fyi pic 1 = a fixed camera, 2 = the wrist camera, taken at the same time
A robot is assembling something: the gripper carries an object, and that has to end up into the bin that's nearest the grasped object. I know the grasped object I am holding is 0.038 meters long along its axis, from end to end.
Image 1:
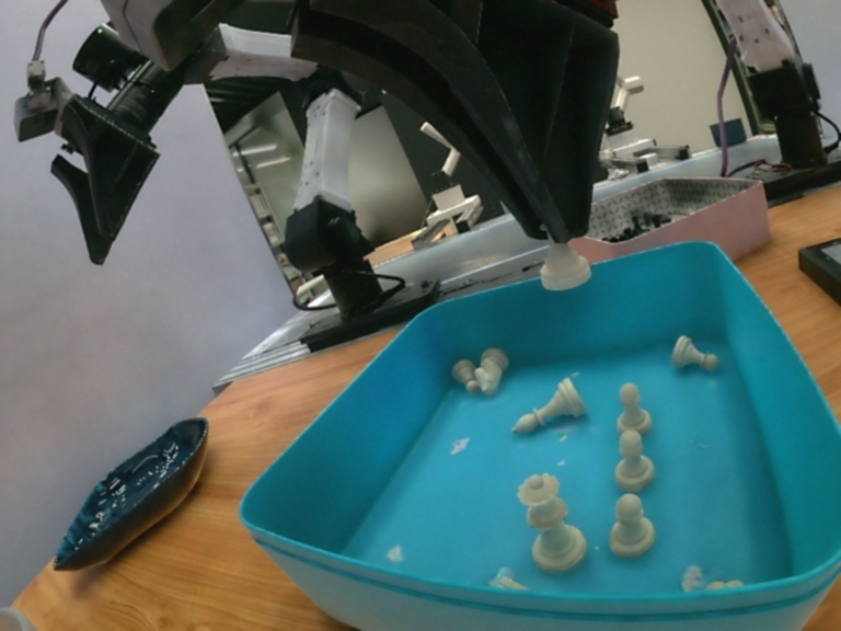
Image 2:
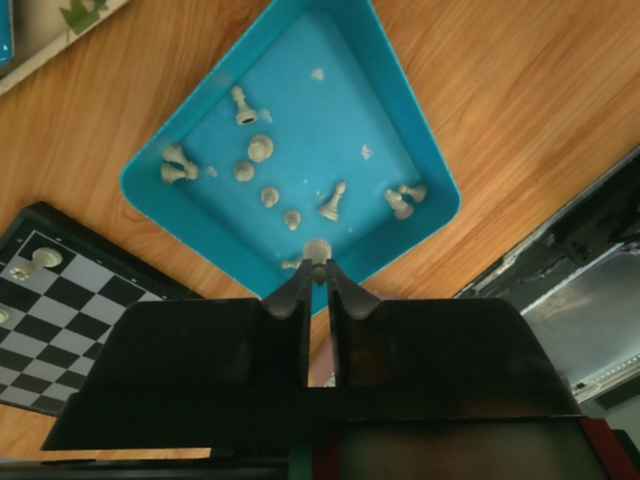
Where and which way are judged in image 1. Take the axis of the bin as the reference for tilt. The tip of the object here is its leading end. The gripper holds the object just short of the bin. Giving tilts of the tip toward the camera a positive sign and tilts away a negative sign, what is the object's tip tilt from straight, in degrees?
-2.3°
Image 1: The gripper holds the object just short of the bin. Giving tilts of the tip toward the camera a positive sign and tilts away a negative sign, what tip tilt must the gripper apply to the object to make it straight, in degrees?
+2.3°
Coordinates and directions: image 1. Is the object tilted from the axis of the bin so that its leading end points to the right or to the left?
left
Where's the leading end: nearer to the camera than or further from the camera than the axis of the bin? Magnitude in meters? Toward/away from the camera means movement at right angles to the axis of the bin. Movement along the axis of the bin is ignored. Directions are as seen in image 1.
0.0198 m further
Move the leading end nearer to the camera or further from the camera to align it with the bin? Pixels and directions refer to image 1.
nearer
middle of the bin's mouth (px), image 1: x=525, y=358
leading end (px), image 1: x=566, y=279
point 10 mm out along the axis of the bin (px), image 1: x=517, y=335
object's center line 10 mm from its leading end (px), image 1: x=561, y=256
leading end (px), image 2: x=316, y=250
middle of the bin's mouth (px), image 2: x=310, y=200
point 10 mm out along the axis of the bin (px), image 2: x=312, y=204
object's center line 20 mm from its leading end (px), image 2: x=318, y=266
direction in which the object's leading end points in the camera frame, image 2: [-0.06, -0.50, 0.86]
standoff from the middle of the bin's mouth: 0.0170 m
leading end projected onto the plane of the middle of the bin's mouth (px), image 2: x=314, y=238
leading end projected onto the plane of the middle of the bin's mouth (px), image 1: x=578, y=317
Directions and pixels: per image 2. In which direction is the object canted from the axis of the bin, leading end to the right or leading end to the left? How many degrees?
4.1° right
